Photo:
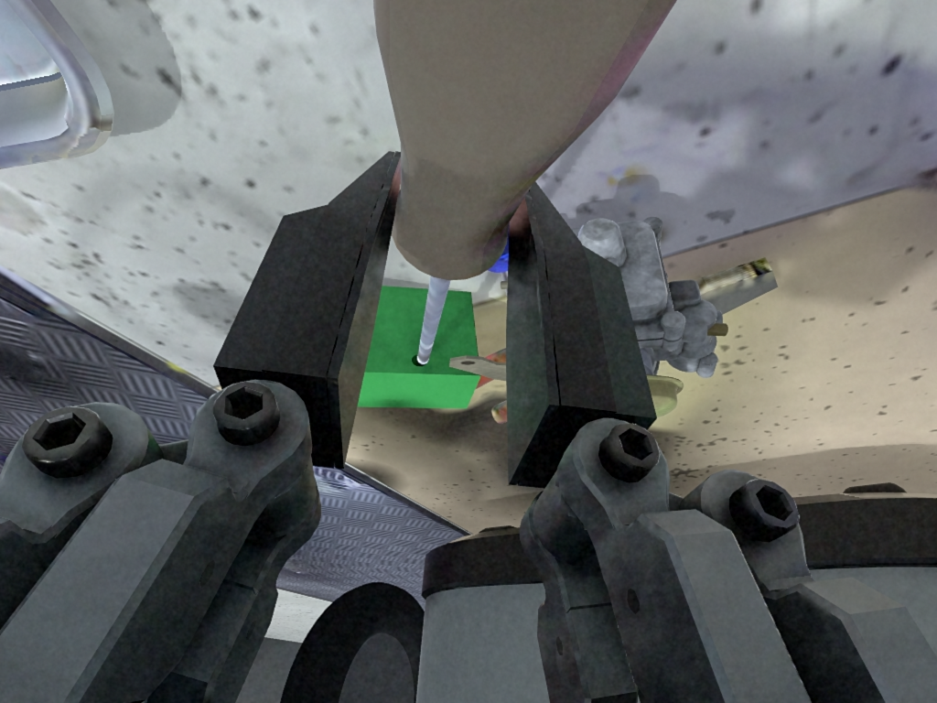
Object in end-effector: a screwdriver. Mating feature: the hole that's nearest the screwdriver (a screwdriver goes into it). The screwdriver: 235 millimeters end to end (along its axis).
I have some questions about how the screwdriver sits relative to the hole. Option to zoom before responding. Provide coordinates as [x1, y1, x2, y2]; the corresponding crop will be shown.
[390, 280, 490, 380]
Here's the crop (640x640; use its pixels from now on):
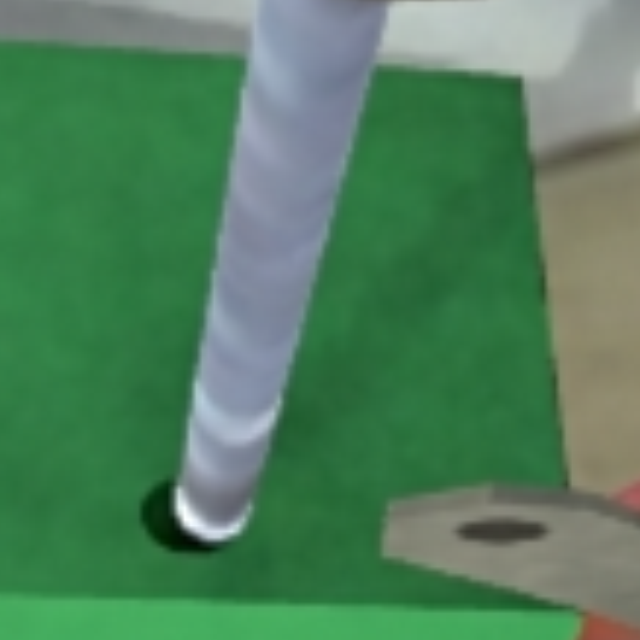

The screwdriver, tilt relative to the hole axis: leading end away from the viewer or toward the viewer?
away

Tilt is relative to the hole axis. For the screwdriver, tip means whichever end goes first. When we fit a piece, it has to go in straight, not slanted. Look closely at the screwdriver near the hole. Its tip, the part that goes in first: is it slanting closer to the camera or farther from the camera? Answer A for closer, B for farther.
B

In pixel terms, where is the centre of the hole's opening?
(188, 516)

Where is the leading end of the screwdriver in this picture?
(213, 504)

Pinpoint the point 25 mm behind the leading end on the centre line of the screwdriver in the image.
(237, 432)

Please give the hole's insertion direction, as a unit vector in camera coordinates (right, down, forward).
[-0.20, 0.55, 0.81]

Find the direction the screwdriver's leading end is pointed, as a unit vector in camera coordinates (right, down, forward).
[-0.15, 0.21, 0.97]

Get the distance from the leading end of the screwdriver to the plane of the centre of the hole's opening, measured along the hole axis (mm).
2 mm

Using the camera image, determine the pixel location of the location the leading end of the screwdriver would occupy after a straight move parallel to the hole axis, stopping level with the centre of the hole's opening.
(210, 518)
